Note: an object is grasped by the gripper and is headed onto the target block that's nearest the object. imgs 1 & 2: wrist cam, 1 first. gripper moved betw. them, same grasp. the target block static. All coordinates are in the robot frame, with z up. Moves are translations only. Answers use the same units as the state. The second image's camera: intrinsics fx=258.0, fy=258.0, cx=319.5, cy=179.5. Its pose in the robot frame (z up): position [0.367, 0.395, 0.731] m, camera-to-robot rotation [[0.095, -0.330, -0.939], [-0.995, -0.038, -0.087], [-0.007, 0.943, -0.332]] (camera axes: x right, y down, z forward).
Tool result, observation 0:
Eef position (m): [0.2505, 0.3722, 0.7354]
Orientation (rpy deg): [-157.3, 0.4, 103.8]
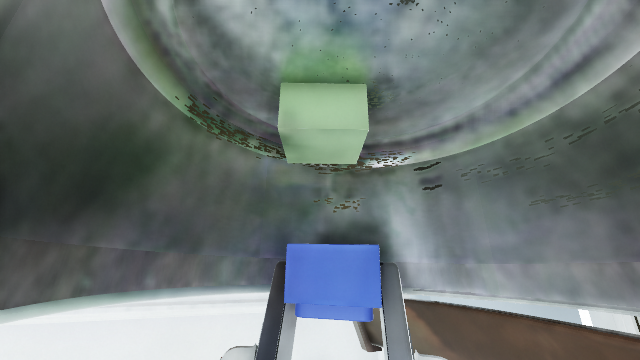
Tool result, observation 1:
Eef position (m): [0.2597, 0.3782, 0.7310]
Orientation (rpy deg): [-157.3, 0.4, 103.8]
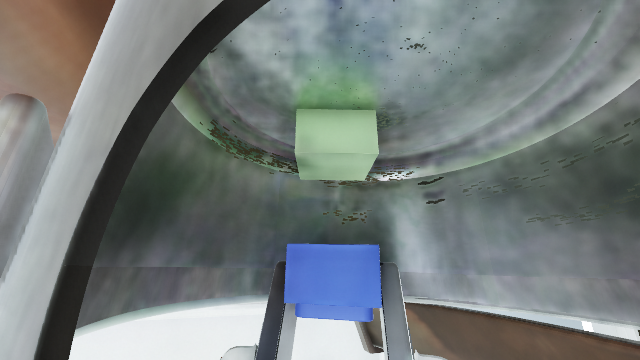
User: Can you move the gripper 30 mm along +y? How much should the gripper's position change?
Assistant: [0.0000, 0.0300, 0.0000]
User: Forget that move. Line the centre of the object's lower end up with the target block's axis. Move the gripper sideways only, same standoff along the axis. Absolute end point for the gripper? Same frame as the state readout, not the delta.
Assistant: [0.2615, 0.3791, 0.7310]
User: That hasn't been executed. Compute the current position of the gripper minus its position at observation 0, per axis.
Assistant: [0.0092, 0.0060, -0.0044]
